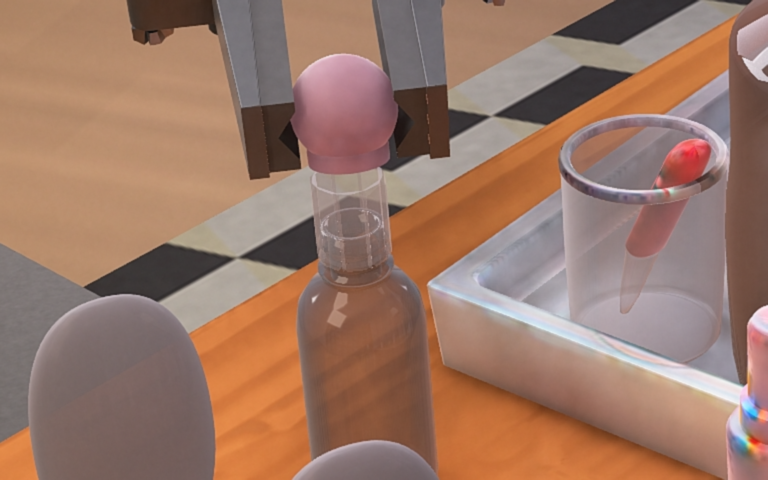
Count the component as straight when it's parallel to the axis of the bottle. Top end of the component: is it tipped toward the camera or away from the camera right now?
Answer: away
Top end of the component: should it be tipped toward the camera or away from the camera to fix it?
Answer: toward
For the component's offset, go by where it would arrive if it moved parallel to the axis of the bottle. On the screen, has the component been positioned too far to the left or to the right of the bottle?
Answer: It has been positioned too far to the right.
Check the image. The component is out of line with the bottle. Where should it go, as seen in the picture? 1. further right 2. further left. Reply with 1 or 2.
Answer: 2
